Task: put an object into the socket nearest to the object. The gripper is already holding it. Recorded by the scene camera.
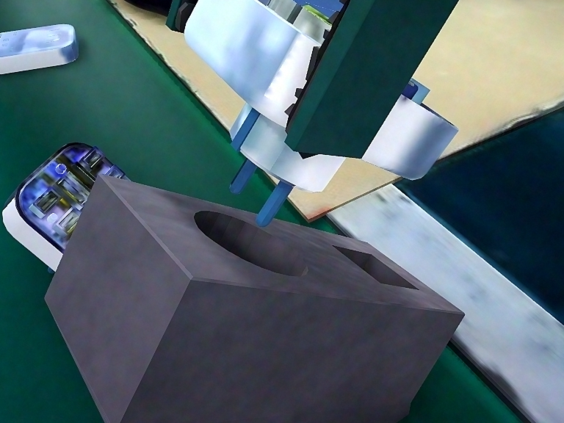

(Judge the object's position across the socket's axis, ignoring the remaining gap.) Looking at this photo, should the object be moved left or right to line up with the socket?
It should be moved right.
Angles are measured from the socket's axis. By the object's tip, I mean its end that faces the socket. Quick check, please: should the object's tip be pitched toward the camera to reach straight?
Yes
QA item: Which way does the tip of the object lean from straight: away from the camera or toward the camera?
The tip leans 6° away from the camera.
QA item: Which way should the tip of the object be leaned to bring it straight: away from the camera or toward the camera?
The tip should be leaned 6° toward the camera.
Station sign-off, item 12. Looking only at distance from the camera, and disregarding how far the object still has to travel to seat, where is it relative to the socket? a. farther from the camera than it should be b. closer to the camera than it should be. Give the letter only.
a
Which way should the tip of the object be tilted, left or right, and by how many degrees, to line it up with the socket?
Right, 6 degrees
